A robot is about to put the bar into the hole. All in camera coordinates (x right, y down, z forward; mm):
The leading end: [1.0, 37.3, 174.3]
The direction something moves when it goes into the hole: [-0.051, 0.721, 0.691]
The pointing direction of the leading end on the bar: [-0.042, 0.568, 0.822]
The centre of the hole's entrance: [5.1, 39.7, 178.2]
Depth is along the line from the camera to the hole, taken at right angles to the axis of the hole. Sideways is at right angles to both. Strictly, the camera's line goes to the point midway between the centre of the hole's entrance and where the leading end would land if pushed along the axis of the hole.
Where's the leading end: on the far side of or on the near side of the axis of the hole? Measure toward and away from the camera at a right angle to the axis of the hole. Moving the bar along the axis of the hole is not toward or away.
near side
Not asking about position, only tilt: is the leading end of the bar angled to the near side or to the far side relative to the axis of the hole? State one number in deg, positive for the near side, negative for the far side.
-11.6
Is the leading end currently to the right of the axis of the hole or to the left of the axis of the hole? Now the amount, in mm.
4.2 mm left
